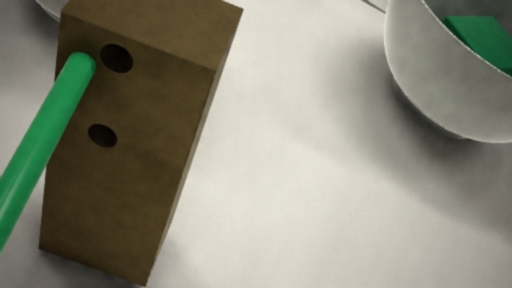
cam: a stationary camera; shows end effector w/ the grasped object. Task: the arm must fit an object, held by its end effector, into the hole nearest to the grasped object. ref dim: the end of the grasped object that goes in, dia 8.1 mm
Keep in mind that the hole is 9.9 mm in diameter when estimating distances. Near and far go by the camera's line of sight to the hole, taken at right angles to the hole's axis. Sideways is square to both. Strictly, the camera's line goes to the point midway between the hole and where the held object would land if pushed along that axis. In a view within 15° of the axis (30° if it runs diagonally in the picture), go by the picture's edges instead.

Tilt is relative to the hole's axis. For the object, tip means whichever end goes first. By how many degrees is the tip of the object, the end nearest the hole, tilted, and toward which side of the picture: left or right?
5° to the left

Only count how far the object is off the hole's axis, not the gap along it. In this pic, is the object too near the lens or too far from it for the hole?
Too far

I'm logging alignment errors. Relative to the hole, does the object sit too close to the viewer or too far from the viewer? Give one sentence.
It sits too far from the viewer.

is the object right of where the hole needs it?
no

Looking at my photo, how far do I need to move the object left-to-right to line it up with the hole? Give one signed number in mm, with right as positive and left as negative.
+6.9 mm

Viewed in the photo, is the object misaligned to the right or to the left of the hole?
Left
